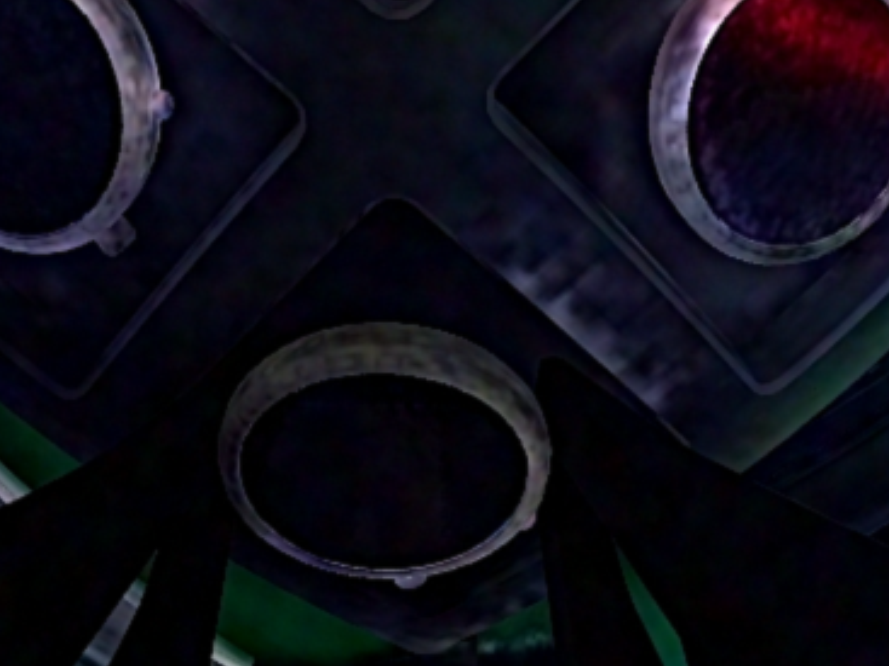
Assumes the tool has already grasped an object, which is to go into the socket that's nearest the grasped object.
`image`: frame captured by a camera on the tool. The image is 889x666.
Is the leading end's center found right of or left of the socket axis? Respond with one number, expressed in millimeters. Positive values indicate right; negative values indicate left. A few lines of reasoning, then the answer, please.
Leading end at [384, 447], socket at [413, 466]
Gap along the axis ≈ 2.1 mm
Pushed straight in, it lands at [385, 437]
Its miss has a component of 29.5 px left
Scale that way ≈ 6.84 px/mm
Offset = 29.5 / 6.84 = 4.3 mm
Final answer: -4.3

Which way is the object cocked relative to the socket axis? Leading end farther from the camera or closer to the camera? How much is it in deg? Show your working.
Leading end at [384, 447]
10 mm back along its center line: [382, 498]
If it were straight, that would be at [380, 499]
The difference has a component of 0.6 px closer to the camera
At about 4.97 px/mm, that's 0.6 / 4.97 = 0.1 mm
Its tail end leans asin(0.1 / 10) = 1° that way, so its leading end points farther from the camera
Final answer: Farther, 1°

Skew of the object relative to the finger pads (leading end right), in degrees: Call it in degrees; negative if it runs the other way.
1

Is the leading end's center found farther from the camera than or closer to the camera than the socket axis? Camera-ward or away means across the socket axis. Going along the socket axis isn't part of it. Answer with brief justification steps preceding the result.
Leading end at [384, 447], socket at [413, 466]
Gap along the axis ≈ 2.1 mm
Pushed straight in, it lands at [385, 437]
Its miss has a component of 27.0 px closer to the camera
Scale that way ≈ 4.79 px/mm
Offset = 27.0 / 4.79 = 5.6 mm
Final answer: Closer
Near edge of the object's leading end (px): [387, 316]
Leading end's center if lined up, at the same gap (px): [413, 475]
